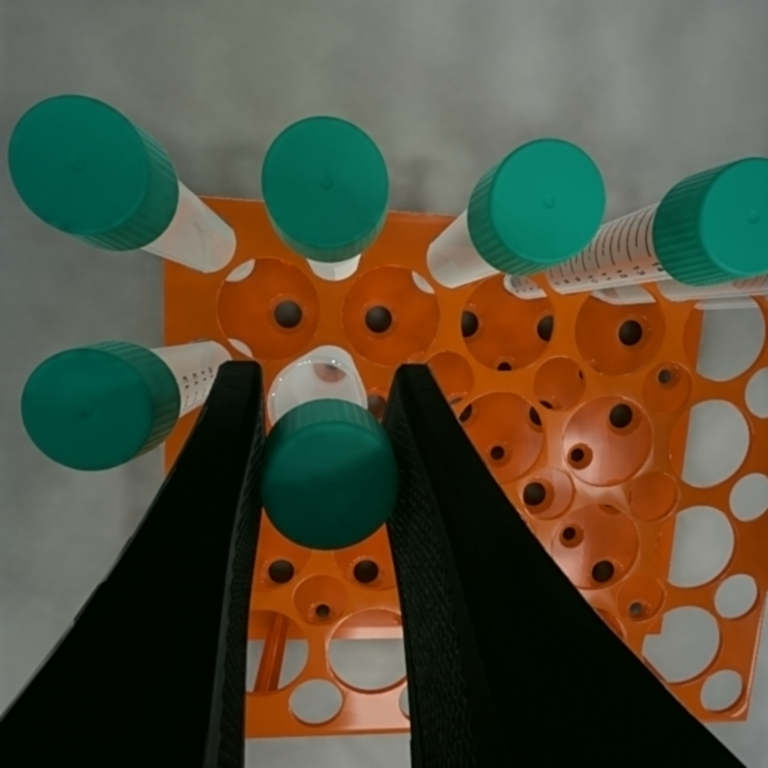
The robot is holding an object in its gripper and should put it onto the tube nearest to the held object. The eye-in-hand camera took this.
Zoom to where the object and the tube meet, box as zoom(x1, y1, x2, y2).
zoom(130, 310, 440, 620)
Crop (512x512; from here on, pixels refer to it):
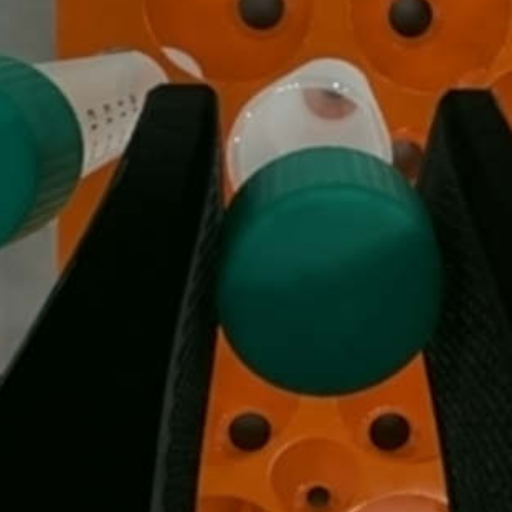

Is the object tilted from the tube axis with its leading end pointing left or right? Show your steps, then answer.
Leading end at (326, 248)
10 mm back along its center line: (333, 290)
If it were straight, that would be at (322, 281)
The difference has a component of 10.0 px right
At about 11.57 px/mm, that's 10.0 / 11.57 = 0.9 mm
Its tail end leans asin(0.9 / 10) = 5° that way, so its leading end points left
So: left

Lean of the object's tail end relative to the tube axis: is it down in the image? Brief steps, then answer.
Leading end at (326, 248)
10 mm back along its center line: (333, 290)
If it were straight, that would be at (322, 281)
The difference has a component of 9.1 px down in the image
At about 11.09 px/mm, that's 9.1 / 11.09 = 0.8 mm
Its tail end leans asin(0.8 / 10) = 5° that way, so its leading end points up in the image
So: yes

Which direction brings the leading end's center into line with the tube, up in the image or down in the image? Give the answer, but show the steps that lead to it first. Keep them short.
Leading end at (326, 248), tube at (310, 157)
Gap along the axis ≈ 1.6 mm
Pushed straight on, it lands at (326, 243)
Its miss has a component of 86.3 px down in the image
Scale that way ≈ 9.67 px/mm
Offset = 86.3 / 9.67 = 8.9 mm
So: up
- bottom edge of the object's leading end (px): (327, 346)
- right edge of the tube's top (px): (393, 156)
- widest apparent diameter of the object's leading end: 216 px
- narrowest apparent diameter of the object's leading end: 199 px
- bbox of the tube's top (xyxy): [226, 77, 391, 238]
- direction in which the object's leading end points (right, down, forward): [-0.18, -0.20, 0.96]
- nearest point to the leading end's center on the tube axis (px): (309, 160)
